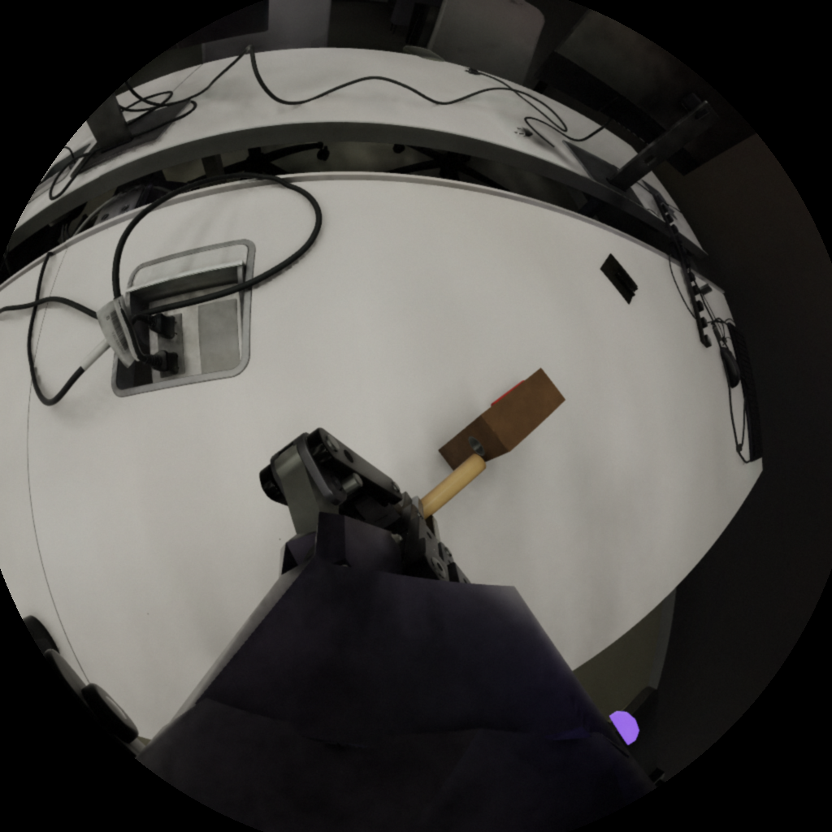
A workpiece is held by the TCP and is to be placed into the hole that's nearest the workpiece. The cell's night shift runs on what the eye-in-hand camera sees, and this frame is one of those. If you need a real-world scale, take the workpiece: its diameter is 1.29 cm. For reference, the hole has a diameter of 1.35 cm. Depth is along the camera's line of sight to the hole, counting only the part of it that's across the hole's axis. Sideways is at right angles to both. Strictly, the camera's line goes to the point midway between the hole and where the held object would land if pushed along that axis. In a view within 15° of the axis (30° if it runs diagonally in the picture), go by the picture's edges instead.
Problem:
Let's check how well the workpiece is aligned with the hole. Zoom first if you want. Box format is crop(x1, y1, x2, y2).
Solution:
crop(400, 400, 520, 520)
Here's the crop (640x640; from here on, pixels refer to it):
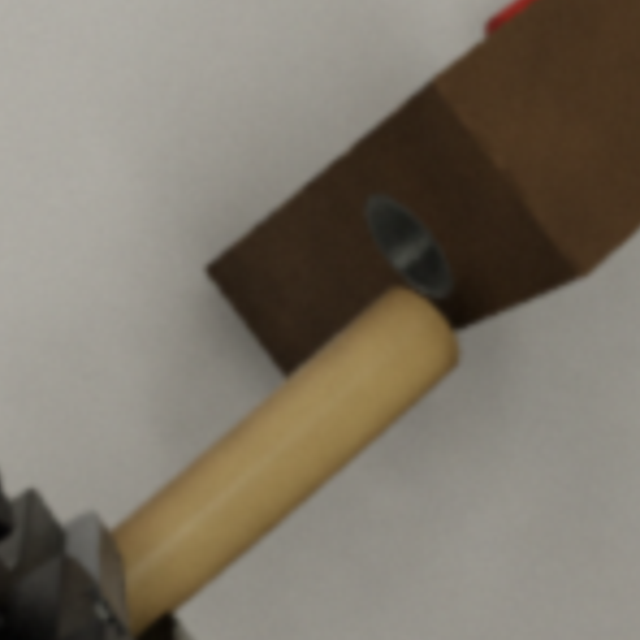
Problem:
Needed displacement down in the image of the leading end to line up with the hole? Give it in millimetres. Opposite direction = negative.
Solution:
-9.0
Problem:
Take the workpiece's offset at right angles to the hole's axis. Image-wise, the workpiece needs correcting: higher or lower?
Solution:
Higher
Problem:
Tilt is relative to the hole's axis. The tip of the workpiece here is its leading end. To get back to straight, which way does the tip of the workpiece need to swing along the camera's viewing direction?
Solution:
Toward the camera
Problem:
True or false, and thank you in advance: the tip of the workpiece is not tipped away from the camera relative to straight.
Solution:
False
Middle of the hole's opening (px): (408, 246)
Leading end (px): (420, 330)
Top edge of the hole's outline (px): (374, 204)
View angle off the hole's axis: 66°
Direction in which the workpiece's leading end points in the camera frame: [0.74, -0.51, 0.43]
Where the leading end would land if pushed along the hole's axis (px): (447, 307)
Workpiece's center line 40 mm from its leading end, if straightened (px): (171, 529)
